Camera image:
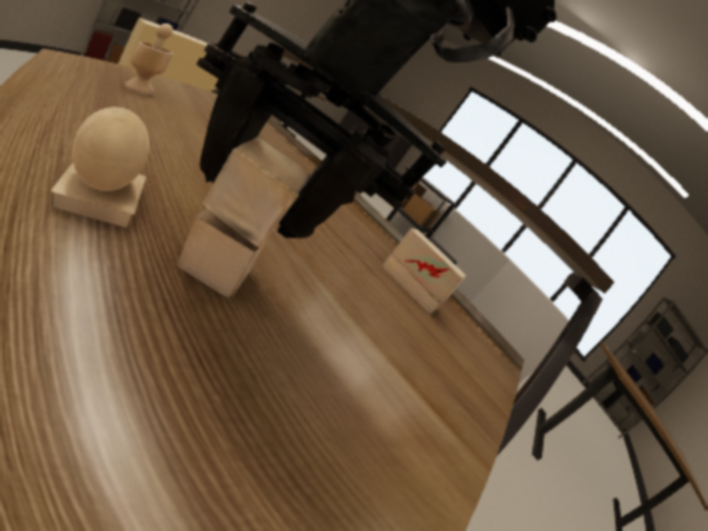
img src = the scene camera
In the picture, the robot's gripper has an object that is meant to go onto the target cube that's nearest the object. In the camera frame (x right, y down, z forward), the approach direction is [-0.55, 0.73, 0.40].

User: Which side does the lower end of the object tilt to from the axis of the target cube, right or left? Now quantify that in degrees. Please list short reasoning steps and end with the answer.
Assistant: Lower end at (242, 213)
20 mm back along its center line: (265, 178)
If it were straight, that would be at (262, 175)
The difference has a component of 4.0 px right
At about 2.33 px/mm, that's 4.0 / 2.33 = 1.7 mm
Its back end leans asin(1.7 / 20) = 5° that way, so its lower end points left
=> left, 5°
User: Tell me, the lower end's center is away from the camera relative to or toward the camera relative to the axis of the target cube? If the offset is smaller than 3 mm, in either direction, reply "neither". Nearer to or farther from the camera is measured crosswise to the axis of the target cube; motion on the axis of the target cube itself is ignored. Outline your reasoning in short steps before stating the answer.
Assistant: Lower end at (242, 213), target cube at (237, 222)
Gap along the axis ≈ 5.4 mm
Pushed straight on, it lands at (237, 222)
Its miss has a component of 0.5 px toward the camera
Scale that way ≈ 1.04 px/mm
Offset = 0.5 / 1.04 = 0.5 mm
=> neither
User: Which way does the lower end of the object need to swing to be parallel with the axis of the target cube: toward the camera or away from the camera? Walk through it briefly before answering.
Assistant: Lower end at (242, 213)
20 mm back along its center line: (265, 178)
If it were straight, that would be at (262, 175)
The difference has a component of 1.1 px toward the camera
At about 0.77 px/mm, that's 1.1 / 0.77 = 1.4 mm
Its back end leans asin(1.4 / 20) = 4° that way, so its lower end points away from the camera
=> toward
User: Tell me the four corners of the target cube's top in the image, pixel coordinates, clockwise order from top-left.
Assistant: (195, 215), (223, 197), (274, 227), (255, 252)
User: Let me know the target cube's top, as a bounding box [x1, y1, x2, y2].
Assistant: [195, 197, 274, 252]
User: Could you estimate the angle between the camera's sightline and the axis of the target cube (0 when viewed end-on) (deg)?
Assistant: 62°
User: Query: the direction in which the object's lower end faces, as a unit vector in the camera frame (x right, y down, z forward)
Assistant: [-0.63, 0.65, 0.43]
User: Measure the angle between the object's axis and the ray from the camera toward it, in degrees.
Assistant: 60°
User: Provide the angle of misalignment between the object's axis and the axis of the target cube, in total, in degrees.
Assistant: 7°
